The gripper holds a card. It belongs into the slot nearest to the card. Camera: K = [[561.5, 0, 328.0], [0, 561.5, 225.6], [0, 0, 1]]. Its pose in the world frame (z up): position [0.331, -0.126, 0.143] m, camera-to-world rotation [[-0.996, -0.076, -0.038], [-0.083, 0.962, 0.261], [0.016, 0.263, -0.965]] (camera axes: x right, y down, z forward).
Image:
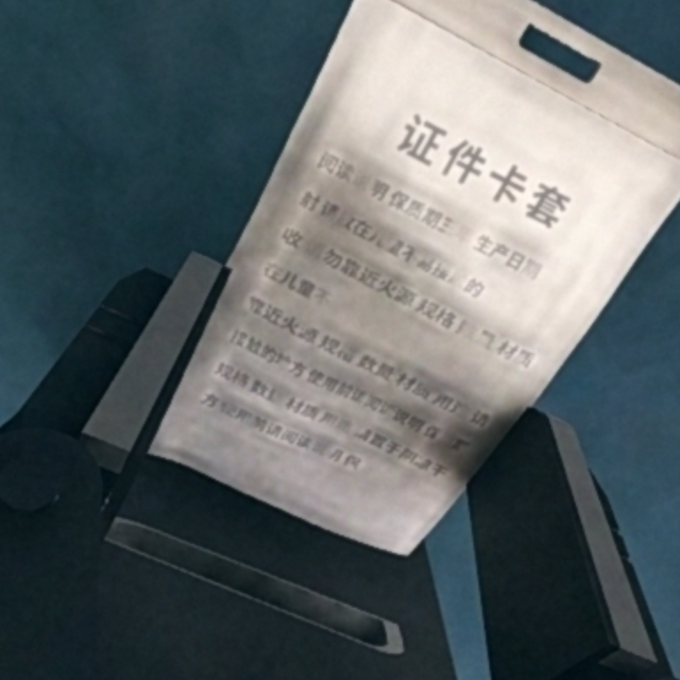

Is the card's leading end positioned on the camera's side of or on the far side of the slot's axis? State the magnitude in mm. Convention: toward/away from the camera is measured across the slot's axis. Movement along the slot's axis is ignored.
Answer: 6 mm to the far side

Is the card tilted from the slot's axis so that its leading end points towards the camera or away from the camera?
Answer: away

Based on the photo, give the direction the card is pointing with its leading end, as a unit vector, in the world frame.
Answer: [0.37, 0.93, -0.08]

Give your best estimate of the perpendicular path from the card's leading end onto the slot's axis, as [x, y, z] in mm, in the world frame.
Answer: [0.2, -0.1, 6.1]

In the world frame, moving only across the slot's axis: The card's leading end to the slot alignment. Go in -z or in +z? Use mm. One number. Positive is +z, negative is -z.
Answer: 6
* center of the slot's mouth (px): [245, 581]
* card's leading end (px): [279, 505]
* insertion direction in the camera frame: [-0.46, 0.86, 0.23]
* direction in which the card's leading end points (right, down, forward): [-0.44, 0.84, 0.31]
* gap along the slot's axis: 13 mm
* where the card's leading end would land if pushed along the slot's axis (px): [250, 554]
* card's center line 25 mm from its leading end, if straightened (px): [339, 402]
